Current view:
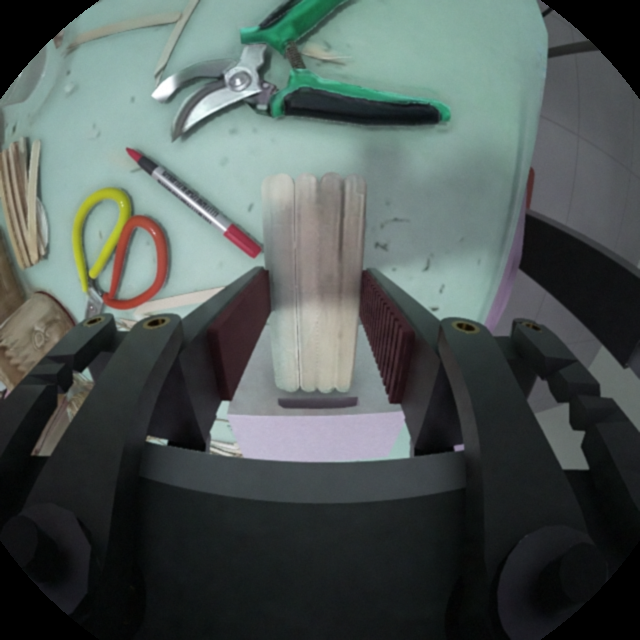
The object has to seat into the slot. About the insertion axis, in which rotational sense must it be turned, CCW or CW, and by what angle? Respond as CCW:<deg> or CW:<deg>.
CCW:3

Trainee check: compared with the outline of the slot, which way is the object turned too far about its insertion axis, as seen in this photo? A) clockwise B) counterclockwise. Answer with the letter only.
A

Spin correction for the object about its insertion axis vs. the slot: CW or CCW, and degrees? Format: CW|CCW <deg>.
CCW 3

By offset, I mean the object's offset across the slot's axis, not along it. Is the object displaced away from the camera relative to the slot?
Yes

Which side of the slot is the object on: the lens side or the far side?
the far side

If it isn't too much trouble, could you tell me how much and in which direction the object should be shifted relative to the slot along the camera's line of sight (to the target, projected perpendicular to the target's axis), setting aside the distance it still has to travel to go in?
7.1 mm toward the camera

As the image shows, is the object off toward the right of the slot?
No

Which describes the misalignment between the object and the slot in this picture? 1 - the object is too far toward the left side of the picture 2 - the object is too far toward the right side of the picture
1

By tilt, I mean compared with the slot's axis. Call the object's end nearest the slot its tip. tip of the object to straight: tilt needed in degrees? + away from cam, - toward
+7°

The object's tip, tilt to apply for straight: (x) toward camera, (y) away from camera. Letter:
y

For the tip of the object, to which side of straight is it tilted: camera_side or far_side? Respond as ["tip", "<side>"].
["tip", "camera_side"]
